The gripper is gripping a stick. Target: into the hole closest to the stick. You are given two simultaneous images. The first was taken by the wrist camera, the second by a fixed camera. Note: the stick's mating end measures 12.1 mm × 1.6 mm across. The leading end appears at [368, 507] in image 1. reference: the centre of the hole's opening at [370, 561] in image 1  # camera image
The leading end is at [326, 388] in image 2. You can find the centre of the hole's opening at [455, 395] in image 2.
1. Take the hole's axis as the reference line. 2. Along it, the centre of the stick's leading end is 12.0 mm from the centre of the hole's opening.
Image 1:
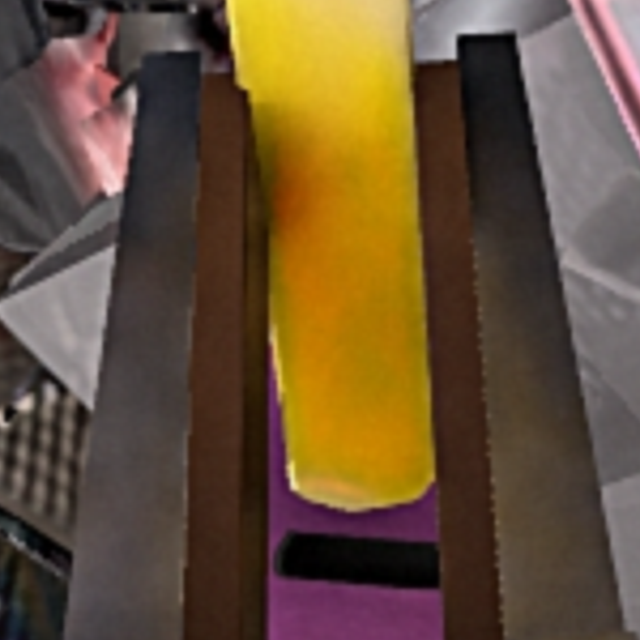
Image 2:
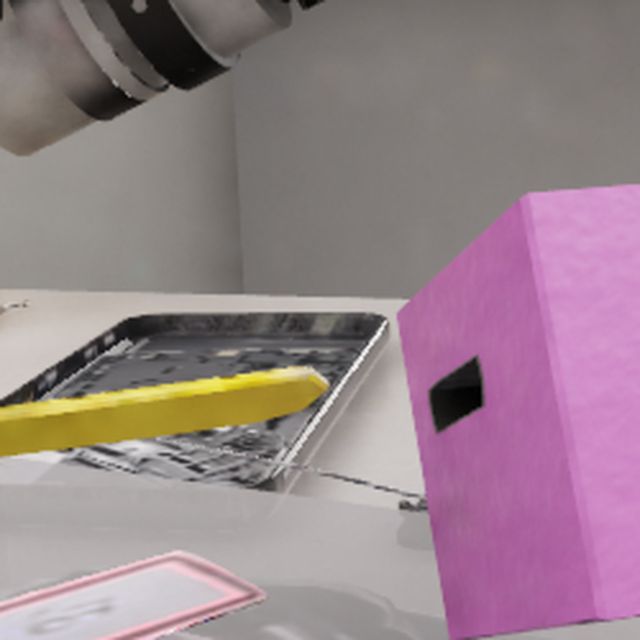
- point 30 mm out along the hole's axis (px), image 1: [340, 348]
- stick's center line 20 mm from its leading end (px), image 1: [350, 353]
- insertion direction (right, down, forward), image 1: [0.08, 0.76, 0.65]
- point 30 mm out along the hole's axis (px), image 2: [141, 428]
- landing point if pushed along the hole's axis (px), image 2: [448, 375]
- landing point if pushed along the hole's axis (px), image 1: [379, 584]

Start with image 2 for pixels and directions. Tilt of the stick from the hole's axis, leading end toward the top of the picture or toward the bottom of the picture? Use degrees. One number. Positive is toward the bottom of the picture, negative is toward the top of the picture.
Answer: -1

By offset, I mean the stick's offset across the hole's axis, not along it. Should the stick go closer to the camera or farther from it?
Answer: Closer

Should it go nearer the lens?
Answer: Yes

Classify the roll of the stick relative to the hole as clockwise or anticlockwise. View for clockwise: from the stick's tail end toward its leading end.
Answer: anticlockwise
